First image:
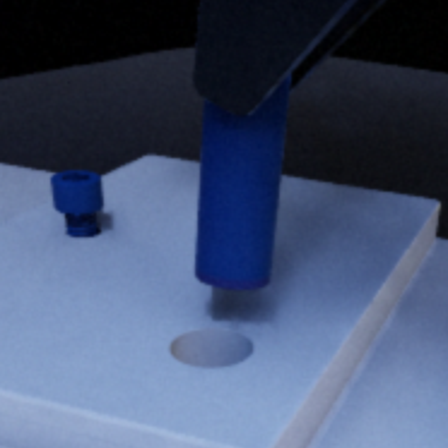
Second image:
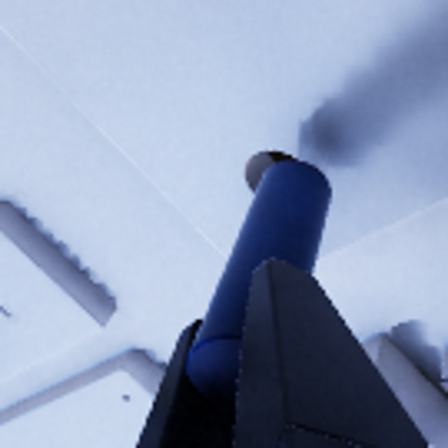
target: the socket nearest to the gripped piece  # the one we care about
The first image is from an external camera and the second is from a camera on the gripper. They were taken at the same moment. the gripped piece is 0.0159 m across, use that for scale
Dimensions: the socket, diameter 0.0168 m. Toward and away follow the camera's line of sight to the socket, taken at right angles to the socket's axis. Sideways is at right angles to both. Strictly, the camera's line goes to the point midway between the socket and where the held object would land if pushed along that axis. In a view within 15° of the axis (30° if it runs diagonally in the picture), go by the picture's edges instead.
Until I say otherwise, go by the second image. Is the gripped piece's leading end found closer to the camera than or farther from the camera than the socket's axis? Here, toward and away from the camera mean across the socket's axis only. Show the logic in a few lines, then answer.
The second image: leading end at [296, 189], socket at [277, 179]
The first image: leading end at [232, 279], socket at [211, 346]
Let g be the gap along the axis, d the offset away from the second image's camera, and s the offset to the right in the second image
s ≈ 4.7 mm
In the second image it looks 0.0 mm out along the axis: 0.68 g + 0.73 d - 0.01 s = 0.0
In the first image it looks 14.1 mm out along the axis: 0.88 g - 0.48 d = 14.1
Solving: g = 10.6 mm, d = -9.9 mm
=> Closer
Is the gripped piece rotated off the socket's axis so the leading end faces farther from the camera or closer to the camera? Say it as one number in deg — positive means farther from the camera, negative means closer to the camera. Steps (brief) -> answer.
If it were straight, the gripped piece would be seen about 43° from end-on
It's seen about 37° from end-on
Its tail end leans 43 - 37 = 6° closer to the camera, so its leading end points farther from the camera
=> 6
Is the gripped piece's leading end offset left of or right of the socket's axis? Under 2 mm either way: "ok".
Right
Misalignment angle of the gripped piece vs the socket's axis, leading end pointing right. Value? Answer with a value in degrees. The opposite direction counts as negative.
-5
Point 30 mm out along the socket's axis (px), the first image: [208, 204]
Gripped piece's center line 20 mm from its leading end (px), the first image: [240, 182]
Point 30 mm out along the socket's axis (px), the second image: [228, 271]
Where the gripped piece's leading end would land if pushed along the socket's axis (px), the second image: [310, 160]
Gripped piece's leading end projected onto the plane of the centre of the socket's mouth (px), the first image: [233, 324]
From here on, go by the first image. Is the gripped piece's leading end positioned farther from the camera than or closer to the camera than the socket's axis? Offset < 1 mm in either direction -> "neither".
Farther
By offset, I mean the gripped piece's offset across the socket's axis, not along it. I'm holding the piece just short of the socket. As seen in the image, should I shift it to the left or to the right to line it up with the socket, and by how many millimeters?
To the left, 4.5 mm
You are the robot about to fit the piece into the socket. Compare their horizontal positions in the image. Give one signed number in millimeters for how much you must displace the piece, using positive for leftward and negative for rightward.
+4.5 mm
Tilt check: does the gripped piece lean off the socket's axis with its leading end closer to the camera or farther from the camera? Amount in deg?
7° closer
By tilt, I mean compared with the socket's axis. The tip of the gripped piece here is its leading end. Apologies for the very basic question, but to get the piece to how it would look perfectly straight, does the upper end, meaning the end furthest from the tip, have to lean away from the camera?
No
